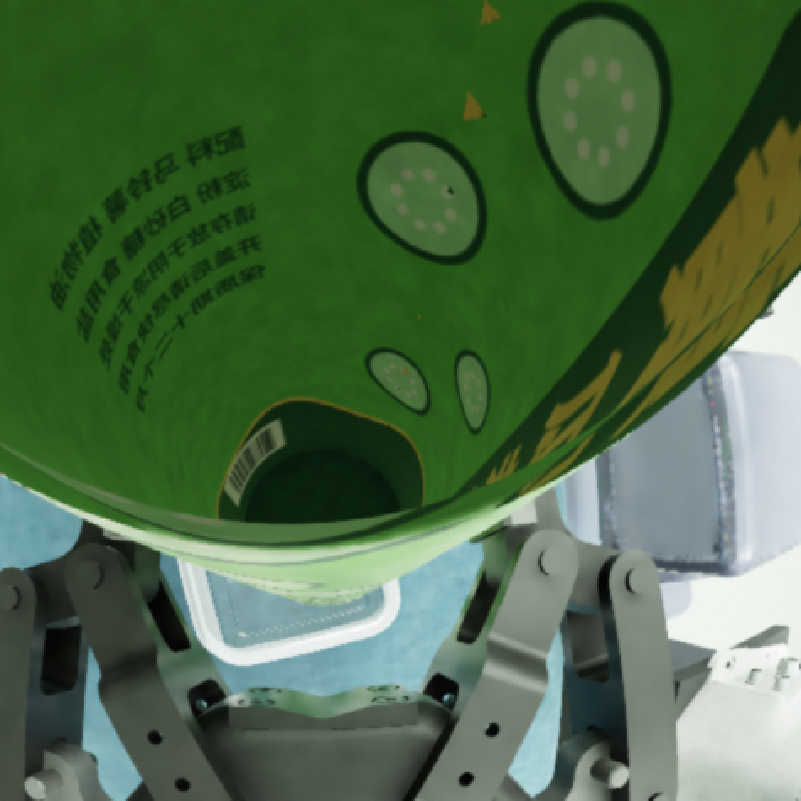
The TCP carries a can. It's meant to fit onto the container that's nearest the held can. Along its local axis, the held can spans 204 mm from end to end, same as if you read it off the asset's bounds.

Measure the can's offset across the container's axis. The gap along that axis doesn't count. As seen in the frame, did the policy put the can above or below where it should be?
Above

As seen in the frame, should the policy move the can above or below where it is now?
Below

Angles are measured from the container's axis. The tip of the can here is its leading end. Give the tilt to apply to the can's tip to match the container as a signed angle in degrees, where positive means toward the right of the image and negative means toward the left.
-8°

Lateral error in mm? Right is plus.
16 mm

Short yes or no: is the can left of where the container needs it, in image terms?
No

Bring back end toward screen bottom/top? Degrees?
Toward screen bottom, 14°
